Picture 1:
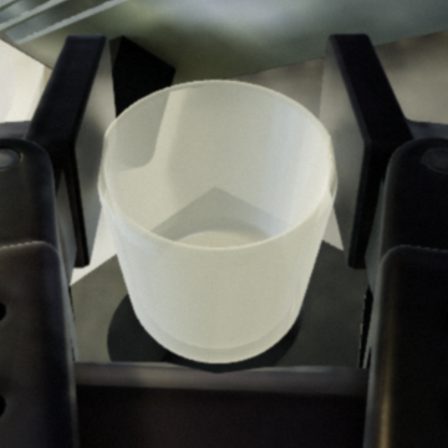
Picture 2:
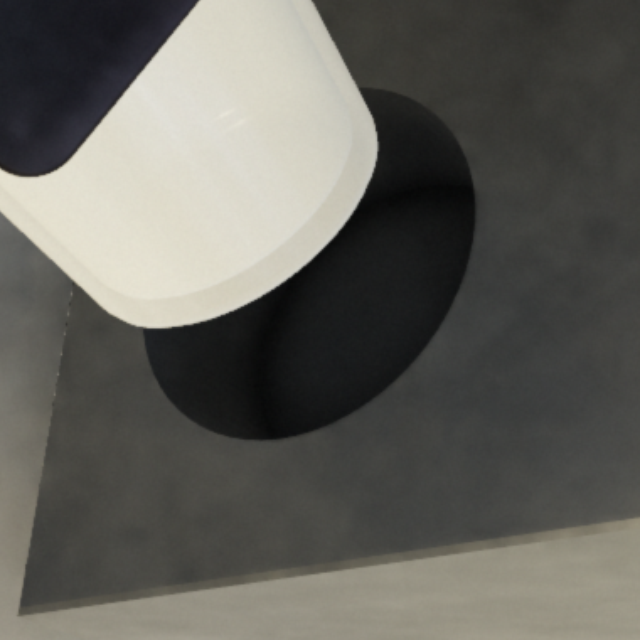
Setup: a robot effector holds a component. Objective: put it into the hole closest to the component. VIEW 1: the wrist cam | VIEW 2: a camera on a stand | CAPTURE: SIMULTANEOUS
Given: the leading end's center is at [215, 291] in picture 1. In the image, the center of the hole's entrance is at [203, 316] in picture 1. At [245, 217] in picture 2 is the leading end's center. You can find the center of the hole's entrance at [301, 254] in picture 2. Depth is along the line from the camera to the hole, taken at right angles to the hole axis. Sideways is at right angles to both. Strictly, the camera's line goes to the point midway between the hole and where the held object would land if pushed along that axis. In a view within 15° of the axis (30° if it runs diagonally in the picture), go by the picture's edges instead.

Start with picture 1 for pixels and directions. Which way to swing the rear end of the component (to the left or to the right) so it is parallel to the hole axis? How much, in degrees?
Left, 10 degrees

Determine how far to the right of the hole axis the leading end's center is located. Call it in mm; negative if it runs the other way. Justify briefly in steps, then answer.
Leading end at [215, 291], hole at [203, 316]
Gap along the axis ≈ 5.8 mm
Pushed straight in, it lands at [222, 311]
Its miss has a component of 20.0 px to the right
Scale that way ≈ 4.91 px/mm
Offset = 20.0 / 4.91 = 4.1 mm
Answer: 4.1

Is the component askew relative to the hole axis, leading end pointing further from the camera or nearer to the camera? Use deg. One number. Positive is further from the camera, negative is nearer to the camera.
17
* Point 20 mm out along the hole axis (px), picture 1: [176, 241]
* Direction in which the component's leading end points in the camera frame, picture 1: [0.05, 0.71, 0.71]
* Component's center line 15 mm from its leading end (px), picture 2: [165, 111]
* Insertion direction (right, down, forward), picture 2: [0.43, 0.46, 0.78]
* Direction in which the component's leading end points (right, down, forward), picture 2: [0.44, 0.71, 0.55]
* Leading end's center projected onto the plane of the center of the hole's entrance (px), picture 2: [276, 242]
